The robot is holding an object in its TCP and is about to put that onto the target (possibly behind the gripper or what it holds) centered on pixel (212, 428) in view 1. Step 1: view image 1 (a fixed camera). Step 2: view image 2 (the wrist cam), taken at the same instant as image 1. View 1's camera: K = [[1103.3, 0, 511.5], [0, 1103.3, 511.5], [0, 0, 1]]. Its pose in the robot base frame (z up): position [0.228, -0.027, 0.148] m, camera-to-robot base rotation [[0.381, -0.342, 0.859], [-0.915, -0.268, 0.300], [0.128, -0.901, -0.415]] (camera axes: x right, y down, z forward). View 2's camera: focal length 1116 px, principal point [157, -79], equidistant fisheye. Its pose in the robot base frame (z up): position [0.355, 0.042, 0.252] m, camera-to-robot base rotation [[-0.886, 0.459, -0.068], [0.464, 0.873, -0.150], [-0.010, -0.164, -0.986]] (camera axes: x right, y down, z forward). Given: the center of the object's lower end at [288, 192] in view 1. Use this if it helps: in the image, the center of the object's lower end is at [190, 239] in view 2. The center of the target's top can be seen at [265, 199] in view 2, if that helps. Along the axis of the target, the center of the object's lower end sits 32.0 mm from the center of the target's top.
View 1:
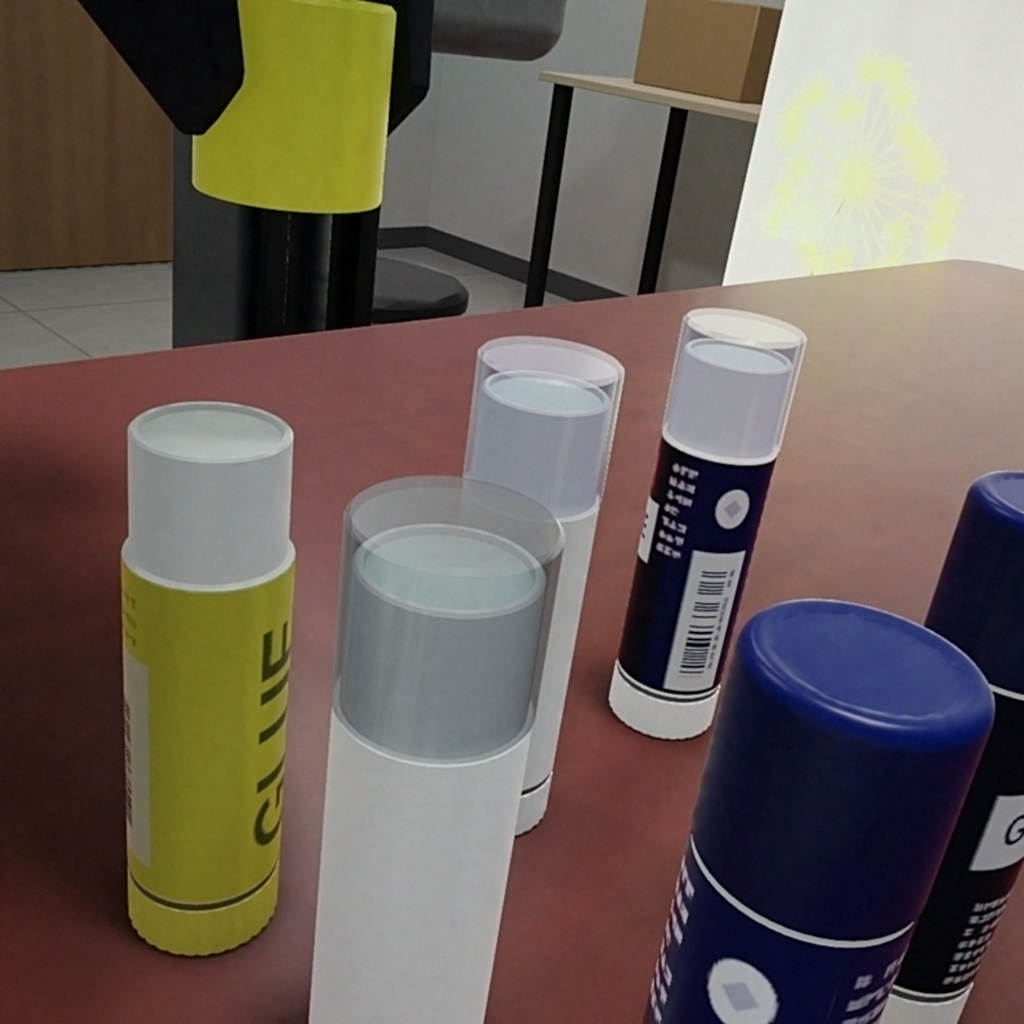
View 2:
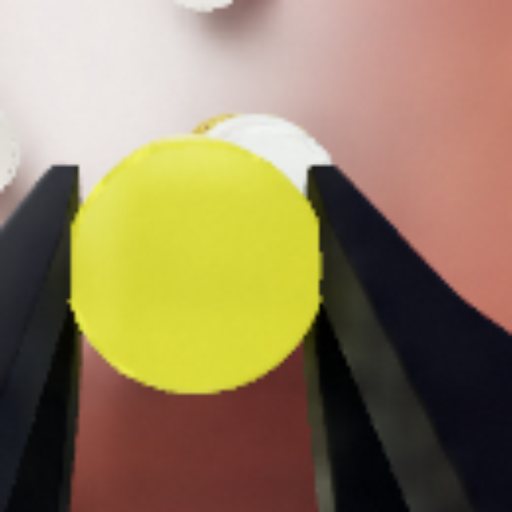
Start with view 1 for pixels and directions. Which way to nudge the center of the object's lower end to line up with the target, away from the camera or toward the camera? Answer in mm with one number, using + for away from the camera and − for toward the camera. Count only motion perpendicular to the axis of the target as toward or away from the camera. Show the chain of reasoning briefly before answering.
Leading end at [288, 192], target at [212, 428]
Gap along the axis ≈ 32.0 mm
Pushed straight on, it lands at [278, 413]
Its miss has a component of 18.1 px away from the camera
Scale that way ≈ 2.5 px/mm
Offset = 18.1 / 2.5 = 7.2 mm
Answer: -7.2
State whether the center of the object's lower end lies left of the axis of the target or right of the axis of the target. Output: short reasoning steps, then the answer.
Leading end at [288, 192], target at [212, 428]
Gap along the axis ≈ 32.0 mm
Pushed straight on, it lands at [278, 413]
Its miss has a component of 66.3 px right
Scale that way ≈ 7.13 px/mm
Offset = 66.3 / 7.13 = 9.3 mm
Answer: Right
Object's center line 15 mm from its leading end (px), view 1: [293, 75]
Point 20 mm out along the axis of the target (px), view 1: [214, 288]
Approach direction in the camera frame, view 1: [-0.13, 0.90, 0.42]
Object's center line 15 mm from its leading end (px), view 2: [193, 256]
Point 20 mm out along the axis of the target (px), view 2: [279, 212]
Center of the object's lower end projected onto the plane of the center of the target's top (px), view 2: [186, 213]
